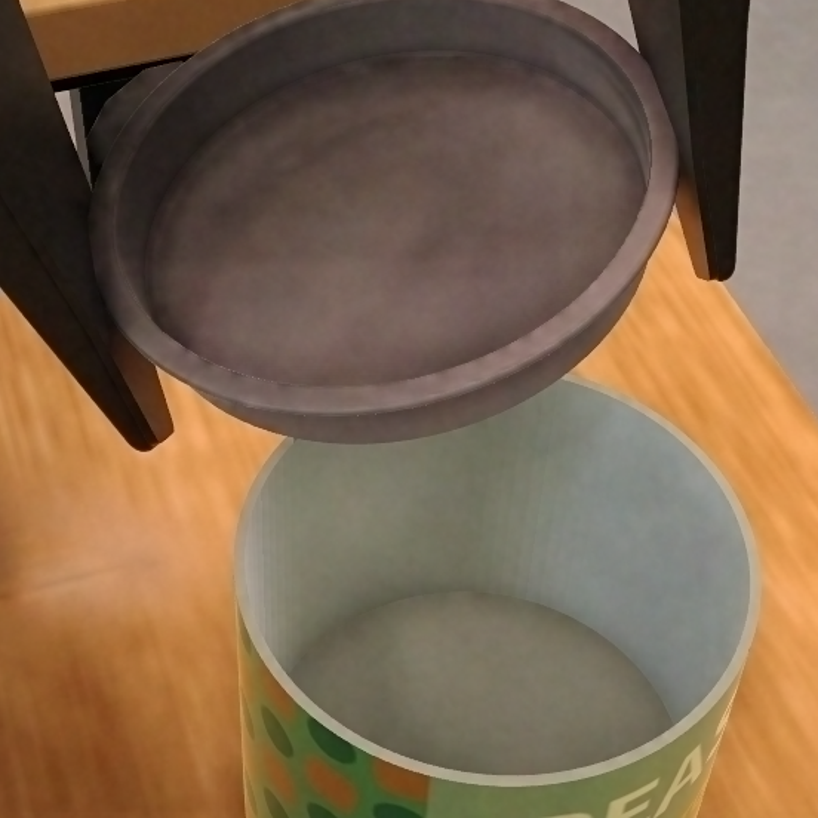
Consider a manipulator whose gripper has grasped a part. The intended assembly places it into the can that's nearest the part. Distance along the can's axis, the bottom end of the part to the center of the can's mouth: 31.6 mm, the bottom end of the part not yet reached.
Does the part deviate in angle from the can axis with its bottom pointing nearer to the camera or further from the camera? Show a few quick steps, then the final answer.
Bottom at [396, 235]
10 mm back along its center line: [379, 173]
If it were straight, that would be at [399, 168]
The difference has a component of 5.4 px nearer to the camera
At about 5.8 px/mm, that's 5.4 / 5.8 = 0.9 mm
Its back end leans asin(0.9 / 10) = 5° that way, so its bottom points further from the camera
Answer: further
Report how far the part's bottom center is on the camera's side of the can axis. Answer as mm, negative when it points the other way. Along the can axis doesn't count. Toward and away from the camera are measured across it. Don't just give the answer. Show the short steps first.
Bottom at [396, 235], can at [499, 553]
Gap along the axis ≈ 31.6 mm
Pushed straight in, it lands at [390, 419]
Its miss has a component of 126.2 px further from the camera
Scale that way ≈ 6.2 px/mm
Offset = 126.2 / 6.2 = 20.4 mm
Answer: -20.4
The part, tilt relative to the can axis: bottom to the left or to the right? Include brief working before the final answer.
Bottom at [396, 235]
10 mm back along its center line: [379, 173]
If it were straight, that would be at [399, 168]
The difference has a component of 18.8 px to the left
At about 9.05 px/mm, that's 18.8 / 9.05 = 2.1 mm
Its back end leans asin(2.1 / 10) = 12° that way, so its bottom points to the right
Answer: right
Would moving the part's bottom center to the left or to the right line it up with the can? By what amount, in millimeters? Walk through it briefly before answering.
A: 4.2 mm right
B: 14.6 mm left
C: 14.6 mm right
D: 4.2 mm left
Bottom at [396, 235], can at [499, 553]
Gap along the axis ≈ 31.6 mm
Pushed straight in, it lands at [390, 419]
Its miss has a component of 117.8 px to the left
Scale that way ≈ 8.07 px/mm
Offset = 117.8 / 8.07 = 14.6 mm
Answer: C
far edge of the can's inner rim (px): [506, 370]
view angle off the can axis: 38°
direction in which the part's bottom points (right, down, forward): [0.14, 0.63, 0.76]
